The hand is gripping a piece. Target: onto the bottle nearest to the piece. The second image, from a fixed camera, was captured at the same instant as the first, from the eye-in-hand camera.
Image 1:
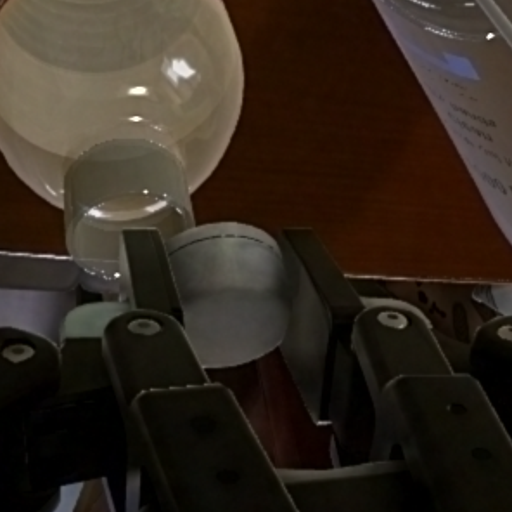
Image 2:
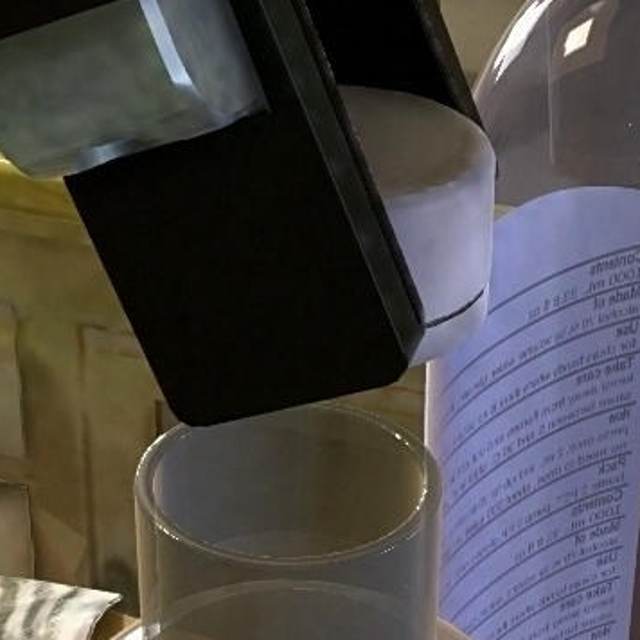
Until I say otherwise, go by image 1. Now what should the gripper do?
Shift the piece 15.3 mm left and 3.2 mm towards the camera. Then slide it straight on.
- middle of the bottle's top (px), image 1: (131, 238)
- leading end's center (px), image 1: (214, 268)
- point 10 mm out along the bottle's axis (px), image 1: (135, 276)
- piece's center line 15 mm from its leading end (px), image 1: (226, 329)
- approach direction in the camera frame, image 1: [-0.06, -0.68, 0.74]
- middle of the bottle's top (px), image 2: (287, 476)
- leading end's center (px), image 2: (336, 301)
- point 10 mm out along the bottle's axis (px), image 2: (287, 371)
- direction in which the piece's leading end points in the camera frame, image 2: [-0.01, 0.85, 0.52]
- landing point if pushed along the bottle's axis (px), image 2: (335, 385)
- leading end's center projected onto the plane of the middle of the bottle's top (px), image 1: (208, 236)

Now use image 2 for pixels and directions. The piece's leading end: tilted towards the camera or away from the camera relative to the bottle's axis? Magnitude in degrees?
0°

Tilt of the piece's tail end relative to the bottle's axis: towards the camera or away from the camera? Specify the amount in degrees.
0°
